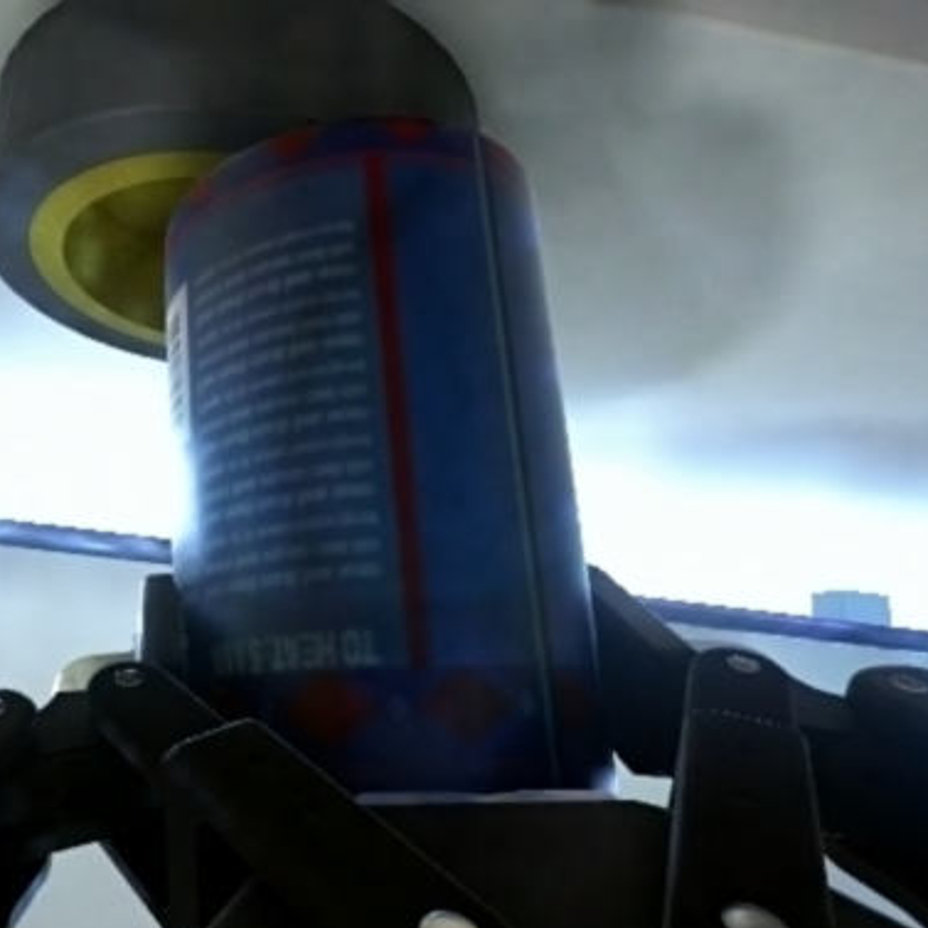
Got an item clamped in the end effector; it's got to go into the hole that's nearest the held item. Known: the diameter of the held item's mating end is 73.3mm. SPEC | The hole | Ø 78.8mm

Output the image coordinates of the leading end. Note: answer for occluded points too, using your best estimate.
(342, 239)
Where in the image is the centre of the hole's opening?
(220, 275)
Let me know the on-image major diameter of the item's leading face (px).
370
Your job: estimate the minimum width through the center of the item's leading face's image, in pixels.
203
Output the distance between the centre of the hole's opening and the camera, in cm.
22.3 cm
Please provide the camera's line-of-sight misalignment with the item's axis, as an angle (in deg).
58.2
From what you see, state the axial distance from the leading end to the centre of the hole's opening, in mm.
9
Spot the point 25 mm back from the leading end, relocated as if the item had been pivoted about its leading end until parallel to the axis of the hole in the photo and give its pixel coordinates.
(334, 351)
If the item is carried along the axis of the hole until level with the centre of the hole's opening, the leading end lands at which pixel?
(345, 200)
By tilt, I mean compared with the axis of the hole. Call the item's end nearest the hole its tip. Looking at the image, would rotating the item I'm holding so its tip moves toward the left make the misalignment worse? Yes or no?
Yes
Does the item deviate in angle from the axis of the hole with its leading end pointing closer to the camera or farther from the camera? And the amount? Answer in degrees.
1.3° farther
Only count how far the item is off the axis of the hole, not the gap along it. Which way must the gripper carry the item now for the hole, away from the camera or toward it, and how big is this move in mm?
Away from the camera, 34 mm.
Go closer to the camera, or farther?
Farther.
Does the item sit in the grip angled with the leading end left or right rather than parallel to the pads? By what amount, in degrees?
0.6° left
